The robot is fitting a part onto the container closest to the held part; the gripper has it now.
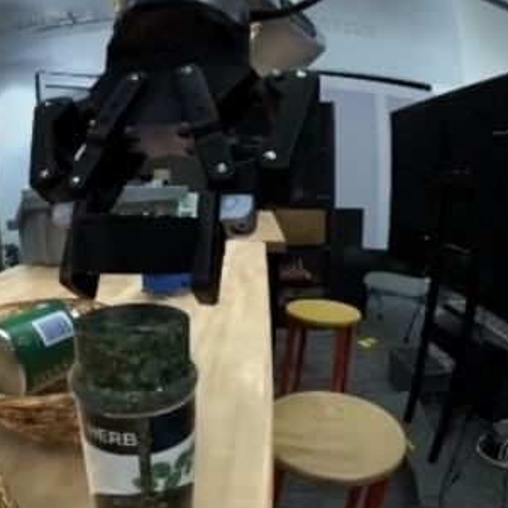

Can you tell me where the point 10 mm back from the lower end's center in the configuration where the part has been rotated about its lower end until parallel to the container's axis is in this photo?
(135, 243)
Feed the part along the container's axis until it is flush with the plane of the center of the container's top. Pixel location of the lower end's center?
(139, 307)
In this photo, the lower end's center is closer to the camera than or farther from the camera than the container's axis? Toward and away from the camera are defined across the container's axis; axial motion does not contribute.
Farther
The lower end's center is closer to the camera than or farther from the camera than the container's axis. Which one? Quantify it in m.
0.0141 m farther
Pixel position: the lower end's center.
(137, 270)
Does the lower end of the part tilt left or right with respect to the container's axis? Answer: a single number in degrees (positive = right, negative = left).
-3
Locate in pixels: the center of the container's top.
(130, 319)
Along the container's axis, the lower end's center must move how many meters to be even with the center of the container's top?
0.0146 m
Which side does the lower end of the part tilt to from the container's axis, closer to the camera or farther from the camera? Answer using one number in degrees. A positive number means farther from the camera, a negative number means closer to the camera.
-8
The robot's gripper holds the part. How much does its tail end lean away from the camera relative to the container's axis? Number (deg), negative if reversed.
+8
